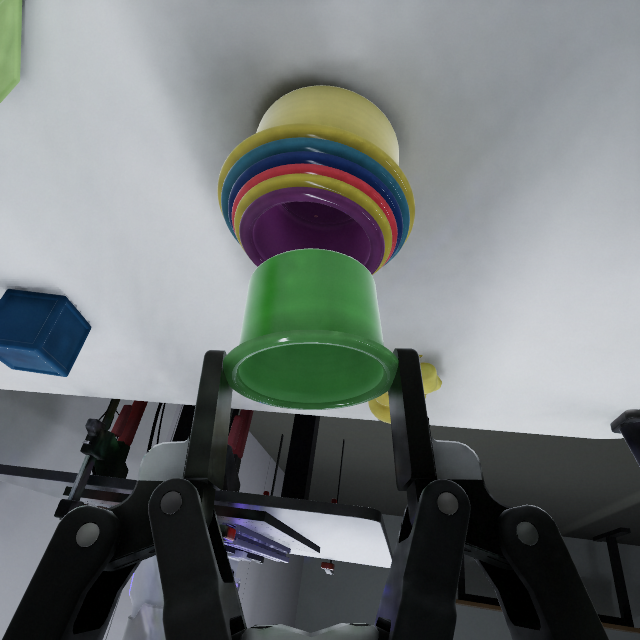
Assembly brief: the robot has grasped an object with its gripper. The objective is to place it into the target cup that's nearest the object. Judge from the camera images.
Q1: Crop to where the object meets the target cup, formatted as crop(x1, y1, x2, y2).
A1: crop(160, 150, 480, 470)
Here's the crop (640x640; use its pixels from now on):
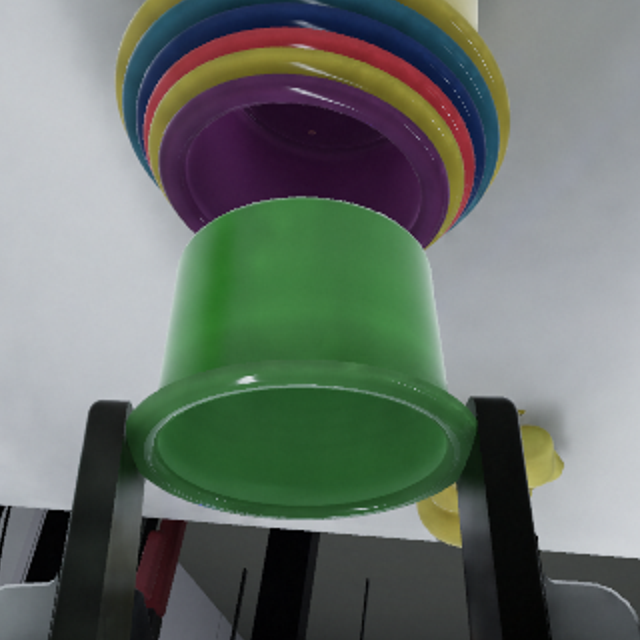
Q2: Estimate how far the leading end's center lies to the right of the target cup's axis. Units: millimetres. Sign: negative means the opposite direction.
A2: +3.2
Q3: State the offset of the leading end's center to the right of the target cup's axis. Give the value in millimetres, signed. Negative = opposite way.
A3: +3.2
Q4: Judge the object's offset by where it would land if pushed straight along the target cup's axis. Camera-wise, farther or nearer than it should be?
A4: Nearer
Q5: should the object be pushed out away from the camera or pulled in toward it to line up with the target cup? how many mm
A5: pushed out away from the camera, 9.2 mm
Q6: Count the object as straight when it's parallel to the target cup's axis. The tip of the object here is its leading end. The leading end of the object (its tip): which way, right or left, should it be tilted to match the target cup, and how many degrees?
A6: Right, 8°
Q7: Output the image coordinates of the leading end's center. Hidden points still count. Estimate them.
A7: (304, 271)
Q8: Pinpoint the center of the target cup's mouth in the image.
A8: (301, 198)
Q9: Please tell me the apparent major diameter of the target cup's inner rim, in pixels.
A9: 245 px
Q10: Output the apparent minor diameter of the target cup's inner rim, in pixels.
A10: 161 px
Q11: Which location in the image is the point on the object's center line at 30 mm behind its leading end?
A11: (303, 422)
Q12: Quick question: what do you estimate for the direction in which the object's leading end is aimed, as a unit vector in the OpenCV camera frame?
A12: [0.00, -0.85, 0.53]
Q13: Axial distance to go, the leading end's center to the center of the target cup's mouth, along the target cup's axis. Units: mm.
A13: 24.5 mm
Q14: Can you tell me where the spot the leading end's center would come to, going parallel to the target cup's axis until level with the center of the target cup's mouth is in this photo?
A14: (323, 170)
